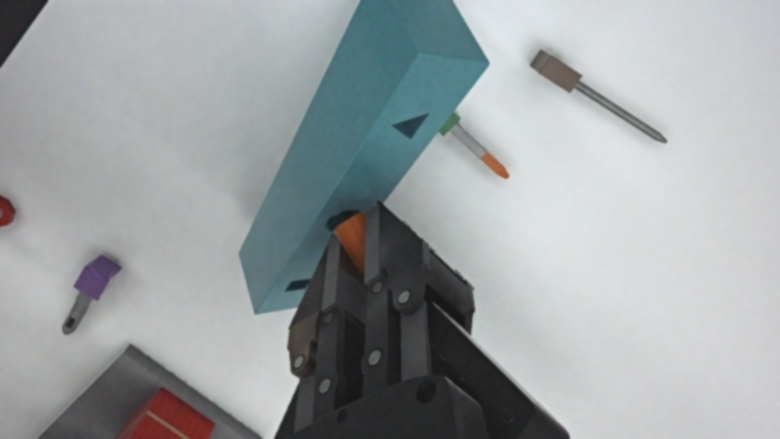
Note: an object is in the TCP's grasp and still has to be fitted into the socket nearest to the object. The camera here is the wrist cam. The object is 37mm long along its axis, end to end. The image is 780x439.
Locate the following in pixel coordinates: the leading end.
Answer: (348, 221)
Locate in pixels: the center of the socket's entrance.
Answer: (343, 220)
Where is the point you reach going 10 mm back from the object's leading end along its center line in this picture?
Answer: (363, 244)
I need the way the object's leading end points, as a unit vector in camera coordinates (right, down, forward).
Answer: [-0.54, -0.84, 0.08]
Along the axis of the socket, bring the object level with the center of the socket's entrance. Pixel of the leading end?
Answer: (345, 211)
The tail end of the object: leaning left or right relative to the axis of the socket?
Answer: Right
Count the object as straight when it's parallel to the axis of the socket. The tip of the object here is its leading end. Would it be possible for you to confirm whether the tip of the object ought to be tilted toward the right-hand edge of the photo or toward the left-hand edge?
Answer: It ought to be tilted toward the right-hand edge.
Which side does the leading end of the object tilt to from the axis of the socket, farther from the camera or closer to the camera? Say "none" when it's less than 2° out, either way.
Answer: Closer
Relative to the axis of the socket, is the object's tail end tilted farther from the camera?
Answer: Yes
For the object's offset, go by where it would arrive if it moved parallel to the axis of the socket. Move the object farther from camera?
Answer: Yes
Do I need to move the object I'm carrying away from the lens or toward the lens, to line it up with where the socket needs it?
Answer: I need to move it away from the lens.
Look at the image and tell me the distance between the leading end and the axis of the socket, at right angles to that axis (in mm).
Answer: 6.7 mm
